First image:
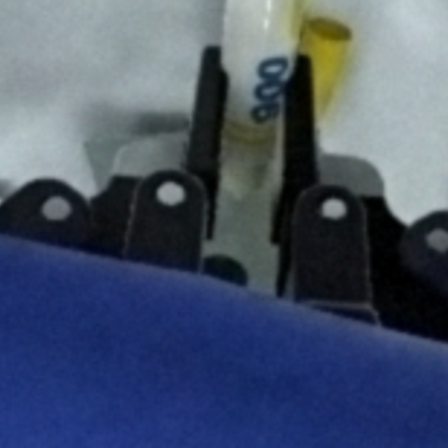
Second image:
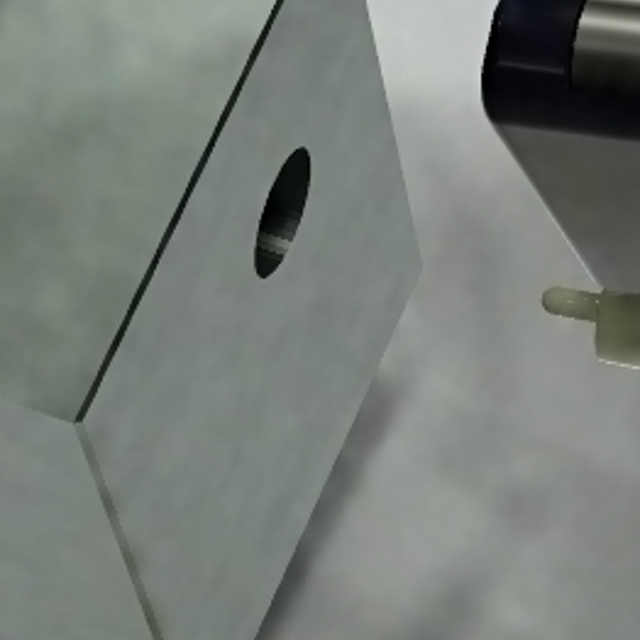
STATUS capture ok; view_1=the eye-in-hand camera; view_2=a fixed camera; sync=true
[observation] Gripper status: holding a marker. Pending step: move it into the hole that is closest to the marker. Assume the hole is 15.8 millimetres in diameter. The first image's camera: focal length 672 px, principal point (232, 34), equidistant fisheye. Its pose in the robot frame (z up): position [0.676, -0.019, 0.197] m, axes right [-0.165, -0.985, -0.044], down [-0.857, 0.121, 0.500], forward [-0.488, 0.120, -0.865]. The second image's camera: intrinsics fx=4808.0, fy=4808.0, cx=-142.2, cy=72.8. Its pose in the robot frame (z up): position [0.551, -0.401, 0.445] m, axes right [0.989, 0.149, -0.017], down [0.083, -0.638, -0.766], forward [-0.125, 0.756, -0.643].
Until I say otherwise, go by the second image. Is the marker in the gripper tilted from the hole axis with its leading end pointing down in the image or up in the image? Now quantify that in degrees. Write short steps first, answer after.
Leading end at (542, 298)
10 mm back along its center line: (628, 314)
If it were straight, that would be at (625, 325)
The difference has a component of 11.5 px up in the image
At about 8.94 px/mm, that's 11.5 / 8.94 = 1.3 mm
Its back end leans asin(1.3 / 10) = 7° that way, so its leading end points down in the image
Answer: Down, 7 degrees
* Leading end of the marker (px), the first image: (238, 196)
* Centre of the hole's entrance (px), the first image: (220, 275)
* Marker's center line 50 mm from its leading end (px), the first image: (261, 35)
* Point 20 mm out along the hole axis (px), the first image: (232, 229)
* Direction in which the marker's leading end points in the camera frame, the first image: [-0.08, 0.81, 0.59]
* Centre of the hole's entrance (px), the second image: (282, 212)
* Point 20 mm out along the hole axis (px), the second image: (444, 265)
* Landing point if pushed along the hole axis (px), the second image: (284, 213)
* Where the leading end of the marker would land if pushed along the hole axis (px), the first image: (218, 274)
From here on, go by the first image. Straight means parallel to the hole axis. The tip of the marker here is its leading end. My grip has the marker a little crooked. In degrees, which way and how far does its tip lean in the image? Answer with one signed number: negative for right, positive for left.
-4°
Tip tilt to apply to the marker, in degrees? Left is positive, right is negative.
+4°
